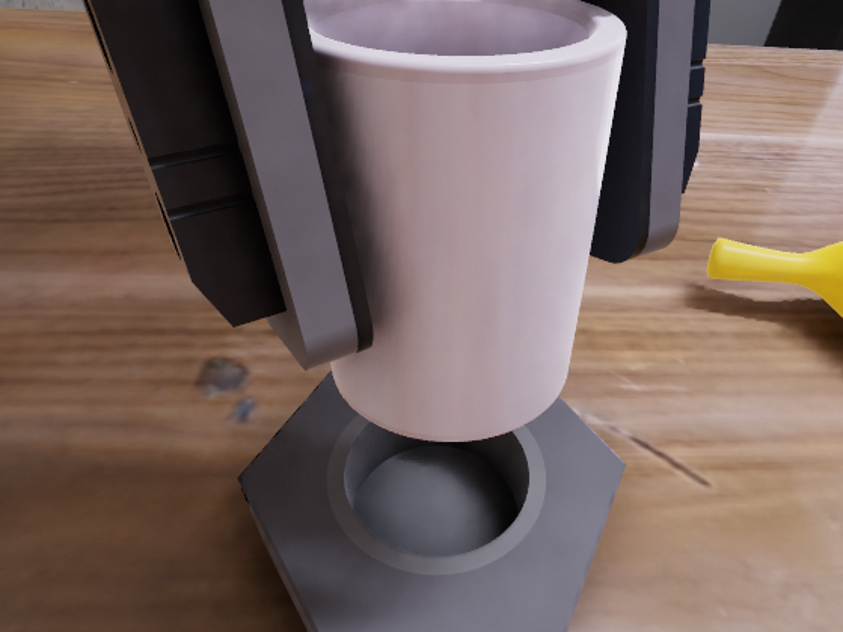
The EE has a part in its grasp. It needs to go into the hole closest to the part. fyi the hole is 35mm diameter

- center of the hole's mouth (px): (437, 469)
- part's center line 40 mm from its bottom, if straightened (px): (466, 73)

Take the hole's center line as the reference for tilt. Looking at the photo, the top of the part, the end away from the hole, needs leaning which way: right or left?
right
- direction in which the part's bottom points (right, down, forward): [-0.02, 0.76, 0.65]

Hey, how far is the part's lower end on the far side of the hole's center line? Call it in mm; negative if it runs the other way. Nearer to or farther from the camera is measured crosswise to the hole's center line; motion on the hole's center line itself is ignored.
-3
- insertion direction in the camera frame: [-0.06, 0.68, 0.73]

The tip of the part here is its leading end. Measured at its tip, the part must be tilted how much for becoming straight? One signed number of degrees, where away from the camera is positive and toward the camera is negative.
+6°

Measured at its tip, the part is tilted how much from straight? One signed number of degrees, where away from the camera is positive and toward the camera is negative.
-6°
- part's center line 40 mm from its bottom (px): (452, 57)
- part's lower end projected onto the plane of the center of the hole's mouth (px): (443, 483)
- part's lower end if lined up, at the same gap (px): (442, 341)
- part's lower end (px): (450, 355)
